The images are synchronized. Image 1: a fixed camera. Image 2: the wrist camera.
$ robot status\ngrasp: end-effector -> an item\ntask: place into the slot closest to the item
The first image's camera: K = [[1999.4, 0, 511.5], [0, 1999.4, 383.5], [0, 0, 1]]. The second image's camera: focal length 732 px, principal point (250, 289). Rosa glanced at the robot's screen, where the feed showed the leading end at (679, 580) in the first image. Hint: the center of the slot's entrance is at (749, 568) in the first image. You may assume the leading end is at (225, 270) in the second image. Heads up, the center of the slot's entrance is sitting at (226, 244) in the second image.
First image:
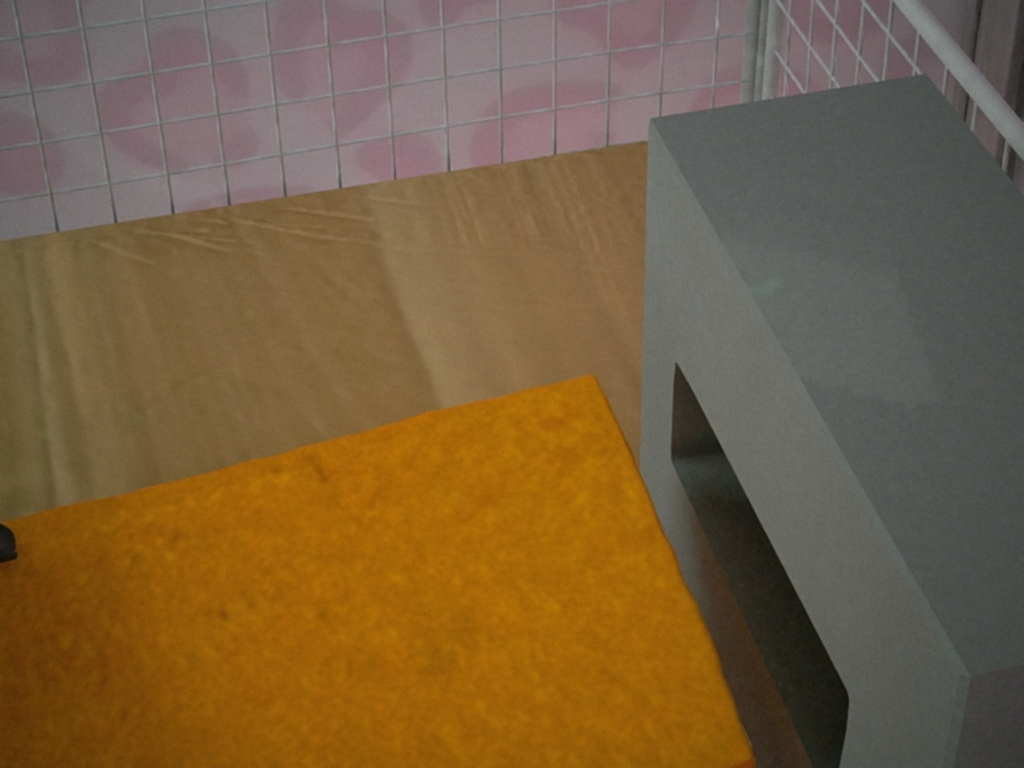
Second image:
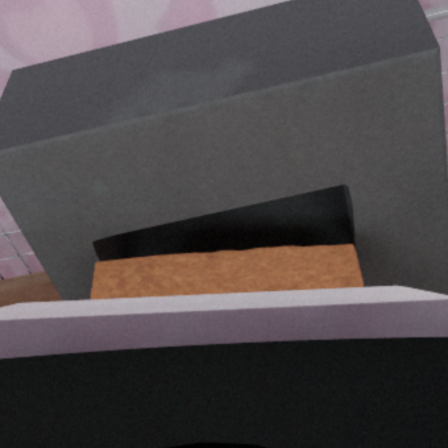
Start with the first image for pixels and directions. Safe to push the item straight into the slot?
No. Tilt the item's rear end 3.5 deg toward the top of the picture and 3.3 deg toward the viewer, pivoting on its leading end. Turn it 12.3 deg anticlockwise, as seen from its rear end. Then push it straight in.
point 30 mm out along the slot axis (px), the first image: (547, 609)
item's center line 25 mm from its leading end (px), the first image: (511, 625)
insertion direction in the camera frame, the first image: [0.97, -0.18, 0.18]
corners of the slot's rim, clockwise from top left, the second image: (88, 238), (348, 183), (360, 249), (118, 297)
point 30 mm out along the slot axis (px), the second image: (226, 324)
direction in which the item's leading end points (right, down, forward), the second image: [-0.05, -0.75, 0.66]
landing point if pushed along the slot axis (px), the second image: (225, 244)
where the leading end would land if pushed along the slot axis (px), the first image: (749, 566)
